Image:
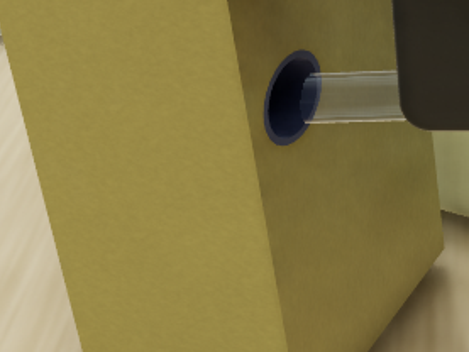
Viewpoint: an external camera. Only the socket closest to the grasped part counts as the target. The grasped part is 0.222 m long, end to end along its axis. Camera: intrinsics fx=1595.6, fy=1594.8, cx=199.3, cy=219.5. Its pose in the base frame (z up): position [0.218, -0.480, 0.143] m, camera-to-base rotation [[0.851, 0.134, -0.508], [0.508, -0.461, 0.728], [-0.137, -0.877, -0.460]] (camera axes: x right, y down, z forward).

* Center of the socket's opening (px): [293, 97]
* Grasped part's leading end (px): [309, 98]
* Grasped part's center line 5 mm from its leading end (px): [344, 97]
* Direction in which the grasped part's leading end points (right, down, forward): [-0.94, 0.01, 0.34]
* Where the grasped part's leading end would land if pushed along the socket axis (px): [293, 96]
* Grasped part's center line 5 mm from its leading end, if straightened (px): [342, 101]
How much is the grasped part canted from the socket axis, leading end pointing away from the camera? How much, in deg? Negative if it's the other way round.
-11.2
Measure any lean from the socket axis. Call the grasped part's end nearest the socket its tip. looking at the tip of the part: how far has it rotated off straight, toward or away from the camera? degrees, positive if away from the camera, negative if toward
-11.2°
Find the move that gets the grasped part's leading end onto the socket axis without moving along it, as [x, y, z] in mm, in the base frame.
[0.0, -0.1, -0.1]
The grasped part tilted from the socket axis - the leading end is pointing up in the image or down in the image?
Down
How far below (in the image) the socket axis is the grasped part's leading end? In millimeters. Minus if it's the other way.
-0.1
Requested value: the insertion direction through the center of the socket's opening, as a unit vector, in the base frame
[-1.00, 0.00, 0.00]
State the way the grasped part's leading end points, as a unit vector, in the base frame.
[-0.97, -0.23, -0.03]
